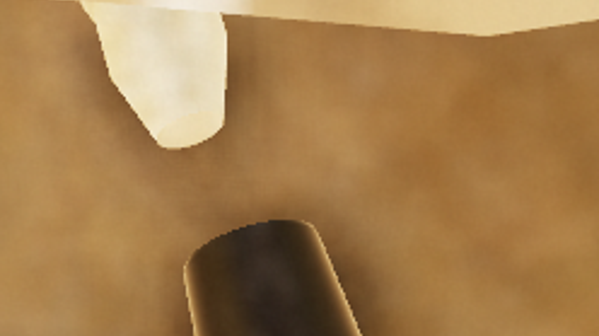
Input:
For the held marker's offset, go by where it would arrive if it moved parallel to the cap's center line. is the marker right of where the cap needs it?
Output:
no
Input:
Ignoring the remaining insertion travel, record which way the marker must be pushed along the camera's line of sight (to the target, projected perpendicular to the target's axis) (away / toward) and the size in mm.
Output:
Toward, 1.5 mm
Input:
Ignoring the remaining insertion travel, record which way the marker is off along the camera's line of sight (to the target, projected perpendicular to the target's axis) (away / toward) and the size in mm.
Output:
Away, 1.5 mm
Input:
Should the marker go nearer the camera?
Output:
Yes
